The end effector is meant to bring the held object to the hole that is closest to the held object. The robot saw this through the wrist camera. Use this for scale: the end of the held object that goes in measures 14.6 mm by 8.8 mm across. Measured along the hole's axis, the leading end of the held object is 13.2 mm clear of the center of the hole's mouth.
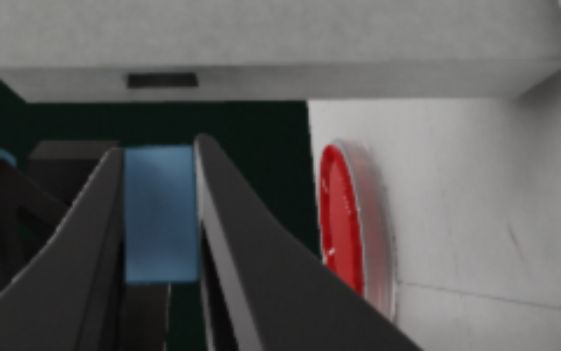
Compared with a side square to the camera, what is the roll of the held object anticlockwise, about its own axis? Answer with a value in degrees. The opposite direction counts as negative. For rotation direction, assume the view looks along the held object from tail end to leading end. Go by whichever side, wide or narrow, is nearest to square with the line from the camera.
6
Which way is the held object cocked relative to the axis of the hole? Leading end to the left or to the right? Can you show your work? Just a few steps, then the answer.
Leading end at (159, 145)
20 mm back along its center line: (161, 258)
If it were straight, that would be at (156, 259)
The difference has a component of 5.9 px to the right
At about 5.49 px/mm, that's 5.9 / 5.49 = 1.1 mm
Its tail end leans asin(1.1 / 20) = 3° that way, so its leading end points to the left
Final answer: Left
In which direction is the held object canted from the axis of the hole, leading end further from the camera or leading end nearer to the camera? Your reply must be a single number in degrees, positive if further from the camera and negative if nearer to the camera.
-7
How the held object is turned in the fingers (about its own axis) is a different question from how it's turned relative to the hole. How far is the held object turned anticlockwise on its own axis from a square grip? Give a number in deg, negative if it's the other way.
6
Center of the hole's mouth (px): (160, 80)
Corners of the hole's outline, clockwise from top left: (119, 73), (196, 72), (199, 87), (127, 88)
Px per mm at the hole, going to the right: 4.8
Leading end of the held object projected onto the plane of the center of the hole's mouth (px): (160, 80)
